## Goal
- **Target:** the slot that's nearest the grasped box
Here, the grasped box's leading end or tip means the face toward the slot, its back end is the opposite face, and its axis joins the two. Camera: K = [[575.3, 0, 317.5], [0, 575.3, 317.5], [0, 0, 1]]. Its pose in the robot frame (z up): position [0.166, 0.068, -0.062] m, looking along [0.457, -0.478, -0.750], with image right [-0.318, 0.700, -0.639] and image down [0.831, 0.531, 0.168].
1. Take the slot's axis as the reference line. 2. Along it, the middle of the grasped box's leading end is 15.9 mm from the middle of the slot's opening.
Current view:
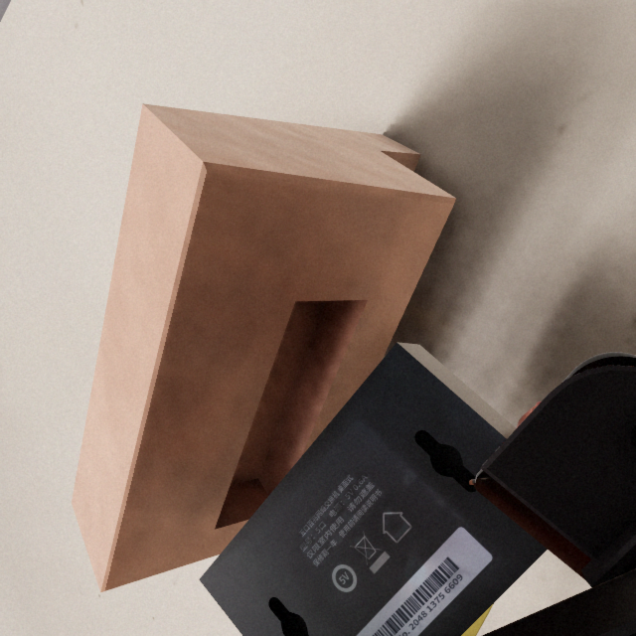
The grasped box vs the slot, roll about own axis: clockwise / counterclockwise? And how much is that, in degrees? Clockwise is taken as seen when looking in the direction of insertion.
22.0° clockwise
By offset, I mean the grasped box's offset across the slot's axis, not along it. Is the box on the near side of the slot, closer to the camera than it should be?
Yes
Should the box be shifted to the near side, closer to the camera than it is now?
No
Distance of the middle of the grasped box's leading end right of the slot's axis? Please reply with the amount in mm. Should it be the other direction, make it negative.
-0.5
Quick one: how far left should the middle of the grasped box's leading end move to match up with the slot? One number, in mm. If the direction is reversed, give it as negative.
-0.5
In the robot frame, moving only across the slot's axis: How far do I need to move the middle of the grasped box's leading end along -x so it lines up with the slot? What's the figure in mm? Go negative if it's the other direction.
-1.2
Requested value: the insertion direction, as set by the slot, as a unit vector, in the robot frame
[0.00, -0.97, -0.24]
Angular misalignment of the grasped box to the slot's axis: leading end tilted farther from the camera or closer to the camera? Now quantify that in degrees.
18.9° closer
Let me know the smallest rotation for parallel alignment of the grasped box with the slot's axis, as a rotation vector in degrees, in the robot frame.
[18, -2, 9]
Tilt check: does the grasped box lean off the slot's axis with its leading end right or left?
left
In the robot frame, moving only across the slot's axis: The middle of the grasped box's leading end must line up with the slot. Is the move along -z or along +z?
-z
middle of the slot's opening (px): [285, 422]
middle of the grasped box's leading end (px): [310, 460]
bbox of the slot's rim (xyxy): [214, 299, 367, 529]
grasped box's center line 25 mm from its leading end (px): [379, 532]
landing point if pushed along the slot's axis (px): [281, 420]
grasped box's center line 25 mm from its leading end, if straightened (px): [365, 535]
